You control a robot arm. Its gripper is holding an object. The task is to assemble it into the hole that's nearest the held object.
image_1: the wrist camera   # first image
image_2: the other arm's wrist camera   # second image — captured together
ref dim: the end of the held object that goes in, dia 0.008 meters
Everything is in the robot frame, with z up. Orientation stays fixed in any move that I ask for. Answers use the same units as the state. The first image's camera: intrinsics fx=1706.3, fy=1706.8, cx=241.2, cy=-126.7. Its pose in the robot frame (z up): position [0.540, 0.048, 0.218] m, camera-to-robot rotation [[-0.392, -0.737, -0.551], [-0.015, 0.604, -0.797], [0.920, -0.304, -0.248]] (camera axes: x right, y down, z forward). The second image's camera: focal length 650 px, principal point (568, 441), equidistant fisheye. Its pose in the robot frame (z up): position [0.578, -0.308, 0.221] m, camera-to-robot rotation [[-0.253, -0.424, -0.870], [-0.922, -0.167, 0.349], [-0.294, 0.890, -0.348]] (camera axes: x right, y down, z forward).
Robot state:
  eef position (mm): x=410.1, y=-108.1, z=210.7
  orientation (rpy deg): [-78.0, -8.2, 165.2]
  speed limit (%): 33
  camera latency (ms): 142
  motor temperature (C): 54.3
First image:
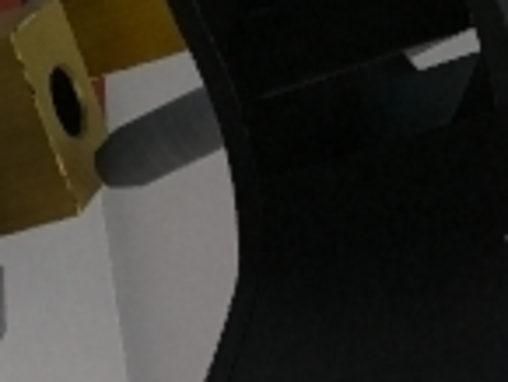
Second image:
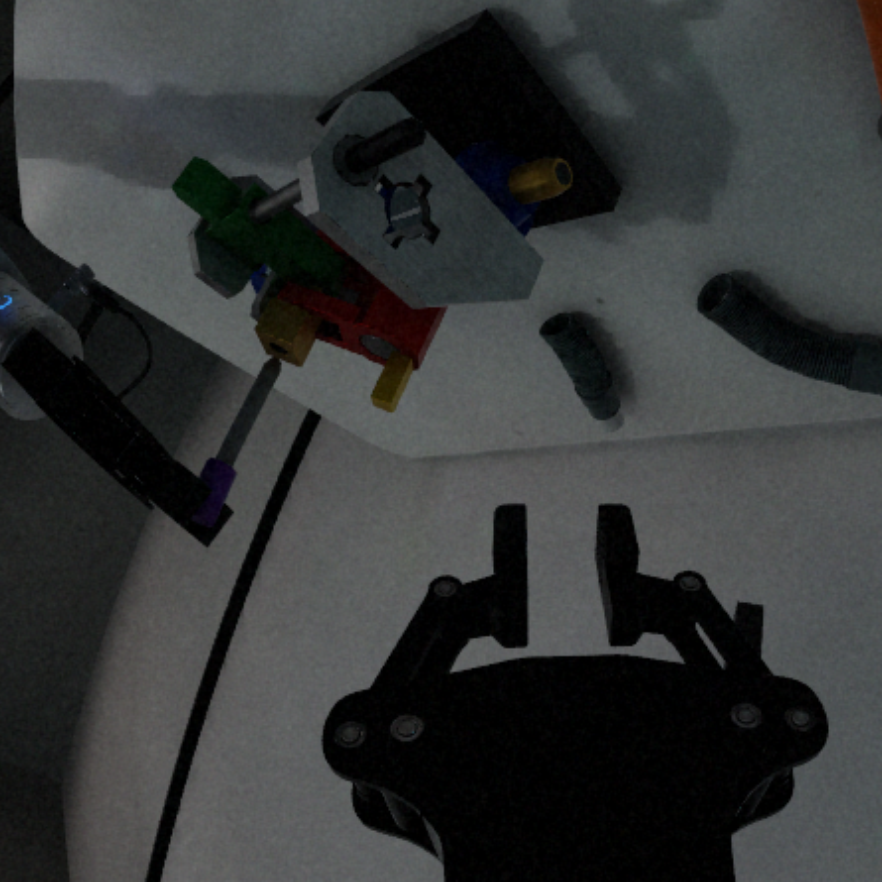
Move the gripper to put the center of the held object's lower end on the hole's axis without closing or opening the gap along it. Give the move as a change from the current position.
x=7.1, y=-6.1, z=0.0
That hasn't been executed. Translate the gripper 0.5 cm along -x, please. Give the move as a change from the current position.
x=-5.0, y=0.0, z=0.0
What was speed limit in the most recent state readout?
33%
